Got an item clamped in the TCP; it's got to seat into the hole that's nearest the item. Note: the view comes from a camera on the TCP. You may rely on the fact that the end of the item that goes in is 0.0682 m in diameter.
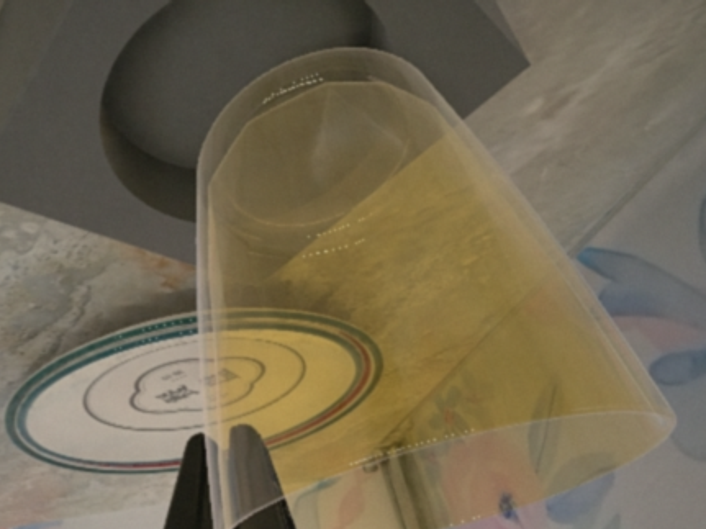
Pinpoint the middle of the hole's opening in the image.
(250, 125)

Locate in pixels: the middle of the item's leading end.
(315, 158)

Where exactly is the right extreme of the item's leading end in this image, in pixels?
(434, 113)

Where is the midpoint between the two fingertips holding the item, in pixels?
(227, 447)

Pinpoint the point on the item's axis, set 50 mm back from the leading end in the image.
(370, 323)

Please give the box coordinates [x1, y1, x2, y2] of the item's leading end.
[197, 43, 434, 238]

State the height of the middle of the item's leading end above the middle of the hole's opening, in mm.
1 mm

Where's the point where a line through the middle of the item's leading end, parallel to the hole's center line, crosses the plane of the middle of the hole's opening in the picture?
(314, 154)

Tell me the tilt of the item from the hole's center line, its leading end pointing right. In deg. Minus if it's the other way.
-1

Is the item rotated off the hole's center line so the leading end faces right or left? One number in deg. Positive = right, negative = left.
-1

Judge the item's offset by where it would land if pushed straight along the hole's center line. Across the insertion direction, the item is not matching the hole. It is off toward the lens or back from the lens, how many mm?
Back from the lens, 16 mm.

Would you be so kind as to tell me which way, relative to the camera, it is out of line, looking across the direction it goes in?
Away from the camera

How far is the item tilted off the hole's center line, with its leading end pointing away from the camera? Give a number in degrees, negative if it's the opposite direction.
1
